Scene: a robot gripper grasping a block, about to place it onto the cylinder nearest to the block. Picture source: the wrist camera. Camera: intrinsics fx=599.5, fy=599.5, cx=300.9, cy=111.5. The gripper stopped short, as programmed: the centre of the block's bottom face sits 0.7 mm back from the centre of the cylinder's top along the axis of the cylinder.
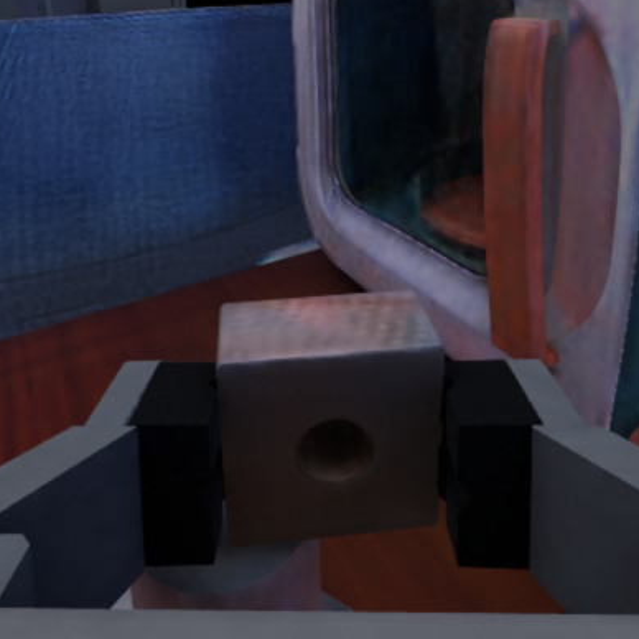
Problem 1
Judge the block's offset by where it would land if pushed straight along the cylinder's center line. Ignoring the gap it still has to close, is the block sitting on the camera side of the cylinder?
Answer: Yes
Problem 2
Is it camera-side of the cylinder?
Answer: Yes.
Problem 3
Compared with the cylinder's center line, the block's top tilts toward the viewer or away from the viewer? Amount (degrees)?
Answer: 0 degrees
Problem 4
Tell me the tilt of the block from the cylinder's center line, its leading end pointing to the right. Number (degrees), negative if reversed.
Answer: 0
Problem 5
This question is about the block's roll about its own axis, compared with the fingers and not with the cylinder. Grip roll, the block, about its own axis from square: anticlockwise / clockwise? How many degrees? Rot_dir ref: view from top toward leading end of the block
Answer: anticlockwise, 7 degrees
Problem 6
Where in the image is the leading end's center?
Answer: (328, 494)
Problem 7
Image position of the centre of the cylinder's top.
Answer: (221, 496)
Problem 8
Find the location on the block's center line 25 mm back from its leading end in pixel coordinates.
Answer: (325, 347)
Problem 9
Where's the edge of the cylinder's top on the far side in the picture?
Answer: (225, 424)
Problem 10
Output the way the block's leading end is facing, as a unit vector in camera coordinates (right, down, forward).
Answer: [0.03, 0.97, 0.24]
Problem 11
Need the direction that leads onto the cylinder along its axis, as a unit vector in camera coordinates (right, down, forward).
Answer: [0.03, 0.97, 0.25]
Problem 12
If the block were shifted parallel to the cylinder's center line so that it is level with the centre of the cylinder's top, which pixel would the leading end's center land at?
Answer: (328, 498)
